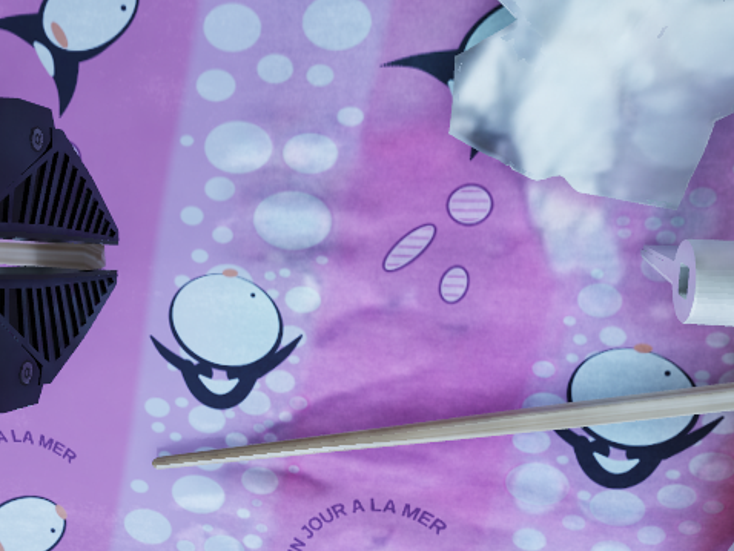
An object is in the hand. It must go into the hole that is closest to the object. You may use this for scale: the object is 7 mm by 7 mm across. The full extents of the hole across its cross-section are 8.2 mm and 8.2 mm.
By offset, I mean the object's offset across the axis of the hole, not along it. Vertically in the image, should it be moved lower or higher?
Higher

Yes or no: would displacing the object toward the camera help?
No

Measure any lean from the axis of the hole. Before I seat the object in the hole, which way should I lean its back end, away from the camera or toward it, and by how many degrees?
Toward the camera, by 23 degrees.

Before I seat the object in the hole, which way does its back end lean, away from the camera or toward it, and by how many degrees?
Away from the camera, by 23 degrees.

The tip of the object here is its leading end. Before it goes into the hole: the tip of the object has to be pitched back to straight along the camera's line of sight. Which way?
Away from the lens
